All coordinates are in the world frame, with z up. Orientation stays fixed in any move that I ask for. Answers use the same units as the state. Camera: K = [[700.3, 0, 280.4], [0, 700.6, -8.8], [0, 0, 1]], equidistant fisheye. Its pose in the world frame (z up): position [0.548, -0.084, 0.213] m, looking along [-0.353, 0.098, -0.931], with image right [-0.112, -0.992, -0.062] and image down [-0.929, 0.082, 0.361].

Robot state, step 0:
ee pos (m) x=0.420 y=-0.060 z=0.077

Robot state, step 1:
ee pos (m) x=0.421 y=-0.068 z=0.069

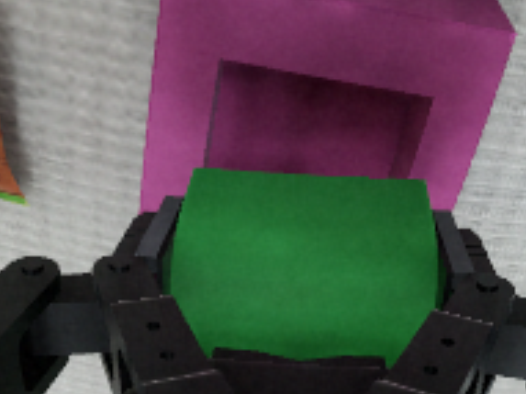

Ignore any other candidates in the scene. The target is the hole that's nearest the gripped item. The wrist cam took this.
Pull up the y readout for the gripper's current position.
-0.068
